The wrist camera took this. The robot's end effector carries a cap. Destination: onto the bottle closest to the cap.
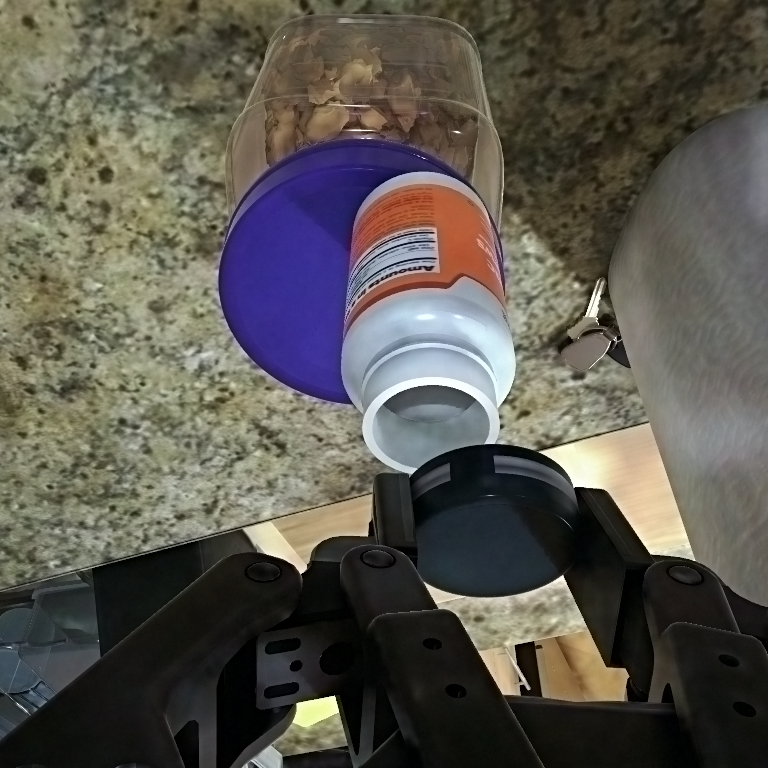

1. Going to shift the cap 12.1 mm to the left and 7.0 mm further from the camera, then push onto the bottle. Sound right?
Not yet. Tilt the cap's tail end 3° nearer to the camera, pivoting on its leading end. Then make that move, and guide it straight on.
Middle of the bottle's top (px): [430, 429]
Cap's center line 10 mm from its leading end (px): [490, 537]
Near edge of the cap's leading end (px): [484, 442]
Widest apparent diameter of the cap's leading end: 174 px
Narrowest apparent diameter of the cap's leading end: 105 px
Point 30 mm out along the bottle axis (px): [434, 519]
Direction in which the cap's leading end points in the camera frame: [0.02, -0.69, 0.72]
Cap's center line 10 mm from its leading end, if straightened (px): [490, 535]
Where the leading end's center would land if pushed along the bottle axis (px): [475, 406]
